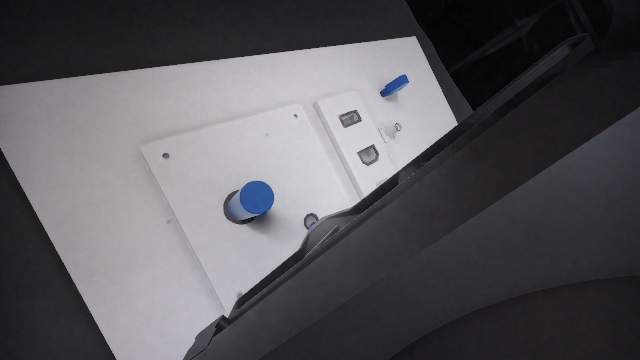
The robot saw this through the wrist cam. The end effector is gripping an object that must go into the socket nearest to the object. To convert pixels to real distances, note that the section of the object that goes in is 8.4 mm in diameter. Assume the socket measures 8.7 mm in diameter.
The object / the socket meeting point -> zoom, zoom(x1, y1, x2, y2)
zoom(250, 180, 350, 280)
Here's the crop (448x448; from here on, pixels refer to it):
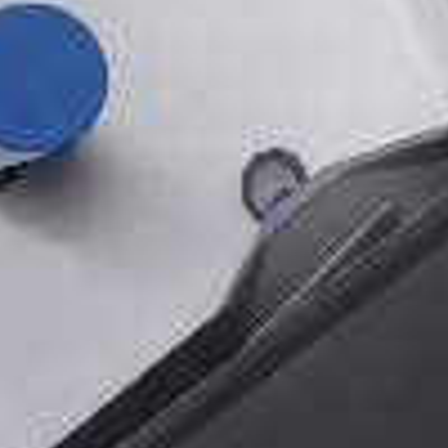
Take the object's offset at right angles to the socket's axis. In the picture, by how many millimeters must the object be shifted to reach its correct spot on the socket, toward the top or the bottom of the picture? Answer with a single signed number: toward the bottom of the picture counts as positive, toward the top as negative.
-4 mm
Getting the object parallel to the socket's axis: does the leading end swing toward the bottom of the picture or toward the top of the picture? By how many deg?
Can't tell exactly from this view: probably between 26 deg up and 19 deg down. A closer look or another angle would help.
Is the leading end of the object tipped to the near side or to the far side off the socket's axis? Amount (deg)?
Hard to tell from this view: somewhere between 5 deg to the far side and 50 deg to the far side. I'd look again from closer, or from another side.
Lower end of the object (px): (289, 213)
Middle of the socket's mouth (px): (276, 188)
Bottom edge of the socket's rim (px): (278, 216)
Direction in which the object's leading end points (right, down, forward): [-0.32, 0.03, 0.95]
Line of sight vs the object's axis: 20 deg
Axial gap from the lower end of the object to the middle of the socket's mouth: 5 mm
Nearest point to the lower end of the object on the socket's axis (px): (291, 186)
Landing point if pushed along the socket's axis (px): (274, 214)
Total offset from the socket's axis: 4 mm
